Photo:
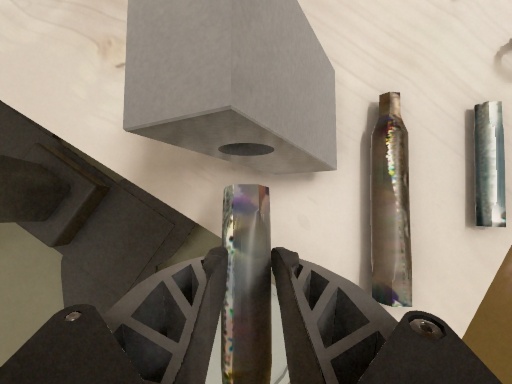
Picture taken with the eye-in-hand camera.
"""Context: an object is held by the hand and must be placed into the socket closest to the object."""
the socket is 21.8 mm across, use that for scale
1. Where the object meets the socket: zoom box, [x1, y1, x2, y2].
[80, 30, 360, 310]
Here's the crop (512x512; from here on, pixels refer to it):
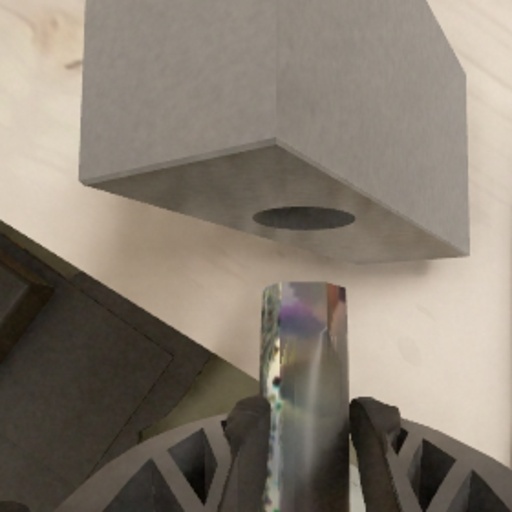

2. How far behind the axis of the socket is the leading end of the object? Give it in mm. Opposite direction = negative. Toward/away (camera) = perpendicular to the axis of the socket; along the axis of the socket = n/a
6

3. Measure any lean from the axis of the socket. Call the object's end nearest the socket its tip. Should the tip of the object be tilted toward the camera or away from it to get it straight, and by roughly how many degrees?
Toward the camera, 3°
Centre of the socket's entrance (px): (304, 219)
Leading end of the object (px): (304, 287)
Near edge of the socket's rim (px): (304, 206)
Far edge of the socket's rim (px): (304, 230)
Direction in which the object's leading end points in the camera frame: [-0.01, -0.99, 0.13]
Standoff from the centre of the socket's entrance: 14 mm
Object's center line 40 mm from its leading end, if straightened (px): (303, 474)
